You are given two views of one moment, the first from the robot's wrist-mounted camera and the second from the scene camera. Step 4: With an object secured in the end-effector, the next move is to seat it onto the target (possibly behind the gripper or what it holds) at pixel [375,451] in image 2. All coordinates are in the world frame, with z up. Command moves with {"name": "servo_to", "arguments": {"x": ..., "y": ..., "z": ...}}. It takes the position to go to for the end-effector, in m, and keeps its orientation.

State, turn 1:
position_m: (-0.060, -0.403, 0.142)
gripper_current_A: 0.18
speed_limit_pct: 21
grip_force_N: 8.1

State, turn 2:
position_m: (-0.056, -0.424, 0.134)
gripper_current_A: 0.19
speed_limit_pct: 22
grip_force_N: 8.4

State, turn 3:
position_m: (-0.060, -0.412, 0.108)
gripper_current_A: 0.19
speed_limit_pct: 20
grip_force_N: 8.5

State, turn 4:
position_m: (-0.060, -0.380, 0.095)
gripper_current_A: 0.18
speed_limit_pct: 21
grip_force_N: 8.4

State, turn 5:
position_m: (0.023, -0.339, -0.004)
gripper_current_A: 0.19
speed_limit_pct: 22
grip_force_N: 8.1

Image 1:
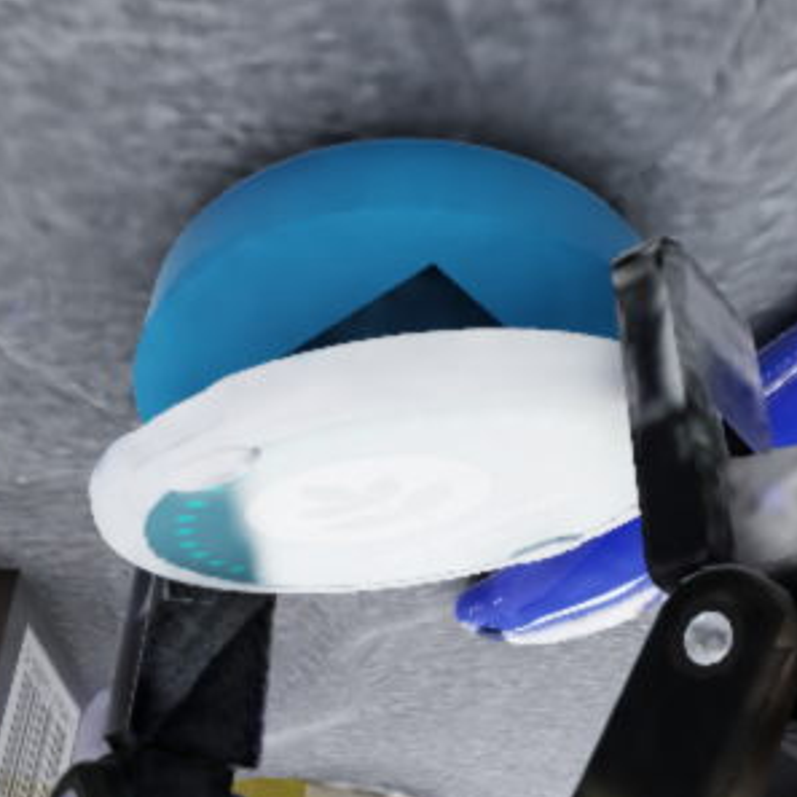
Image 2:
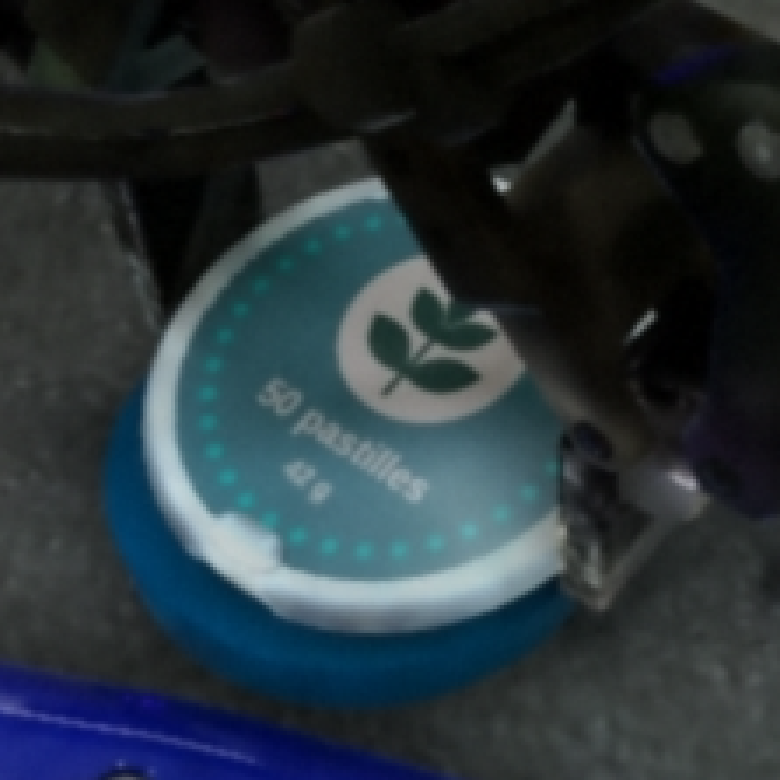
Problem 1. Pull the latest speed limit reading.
22%
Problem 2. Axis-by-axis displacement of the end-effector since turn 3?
(0.083, 0.073, -0.112)
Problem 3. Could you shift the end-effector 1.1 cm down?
{"name": "servo_to", "arguments": {"x": 0.023, "y": -0.339, "z": -0.015}}
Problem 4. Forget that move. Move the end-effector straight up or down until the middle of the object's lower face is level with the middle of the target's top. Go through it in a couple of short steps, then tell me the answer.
Now at (0.023, -0.339, -0.004)
Move by (0.000, 0.000, -0.014)
x: 0.023 + 0.000 = 0.023
y: -0.339 + 0.000 = -0.339
z: -0.004 - 0.014 = -0.018
=> {"name": "servo_to", "arguments": {"x": 0.023, "y": -0.339, "z": -0.018}}
